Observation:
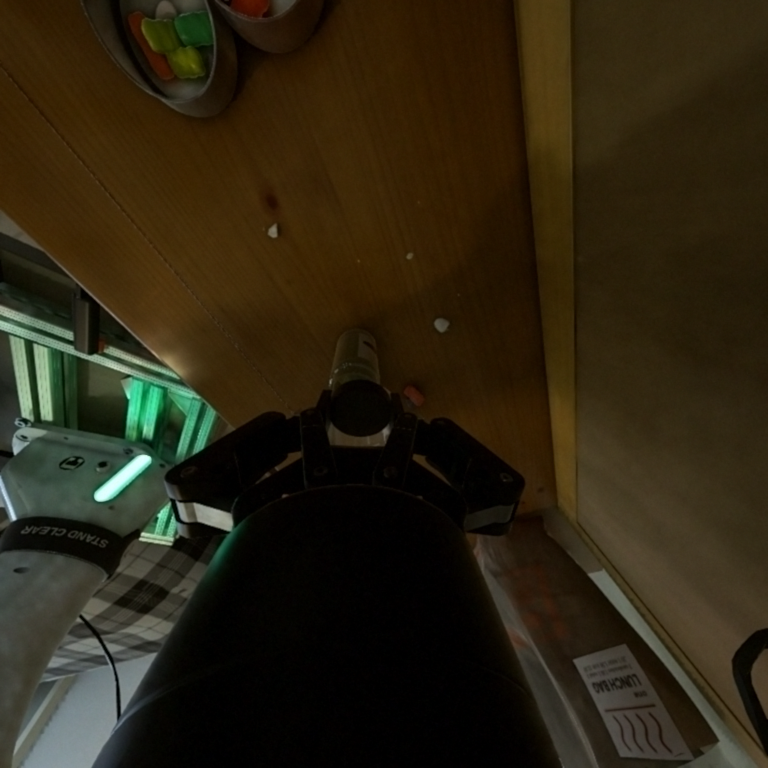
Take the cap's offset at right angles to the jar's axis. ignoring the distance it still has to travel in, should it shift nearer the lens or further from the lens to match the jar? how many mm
further from the lens, 2.0 mm
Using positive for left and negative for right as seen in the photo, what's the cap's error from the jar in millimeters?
-5.4 mm
